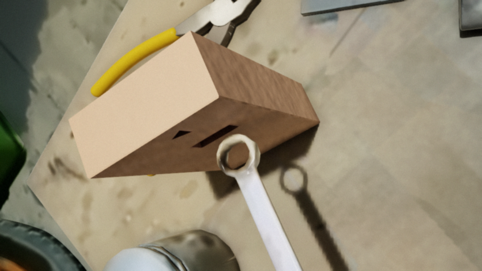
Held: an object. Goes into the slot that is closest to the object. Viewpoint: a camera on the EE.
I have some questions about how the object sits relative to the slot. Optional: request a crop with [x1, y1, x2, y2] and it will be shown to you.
[80, 41, 310, 271]
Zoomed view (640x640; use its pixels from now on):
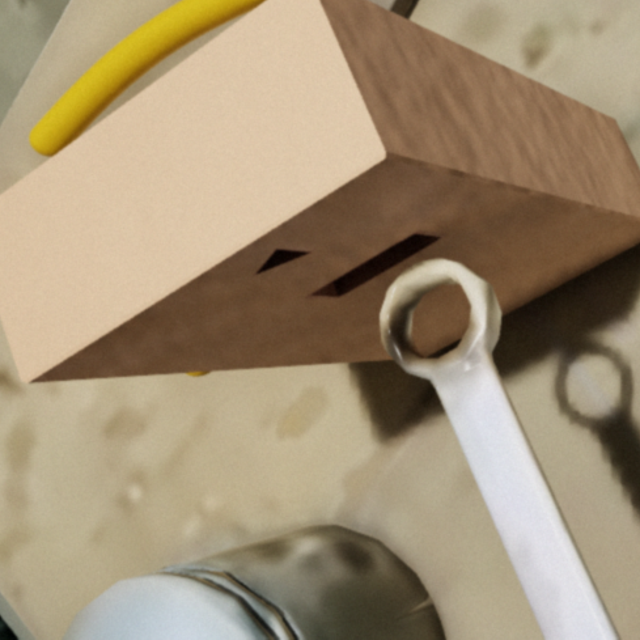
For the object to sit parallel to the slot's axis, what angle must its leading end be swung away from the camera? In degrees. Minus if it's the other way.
-9
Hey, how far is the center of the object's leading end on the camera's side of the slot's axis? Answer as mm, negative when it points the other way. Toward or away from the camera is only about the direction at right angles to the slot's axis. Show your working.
Leading end at (418, 270), slot at (375, 266)
Gap along the axis ≈ 3.6 mm
Pushed straight in, it lands at (408, 248)
Its miss has a component of 3.9 px closer to the camera
Scale that way ≈ 1.82 px/mm
Offset = 3.9 / 1.82 = 2.1 mm
Answer: 2.1
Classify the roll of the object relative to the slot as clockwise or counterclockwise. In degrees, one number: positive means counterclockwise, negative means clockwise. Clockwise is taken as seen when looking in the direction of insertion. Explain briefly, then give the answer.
Across its leading end, its midline runs from (390, 287) to (447, 253)
Matched to the slot, that would run from (392, 288) to (445, 252)
So it's rolled about 7° clockwise
Answer: -7
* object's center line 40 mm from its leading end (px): (535, 530)
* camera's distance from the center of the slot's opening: 16.8 cm
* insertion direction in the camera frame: [-0.39, -0.89, 0.24]
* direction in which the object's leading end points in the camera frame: [-0.39, -0.84, 0.38]
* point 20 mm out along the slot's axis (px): (429, 392)
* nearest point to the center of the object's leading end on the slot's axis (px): (385, 288)
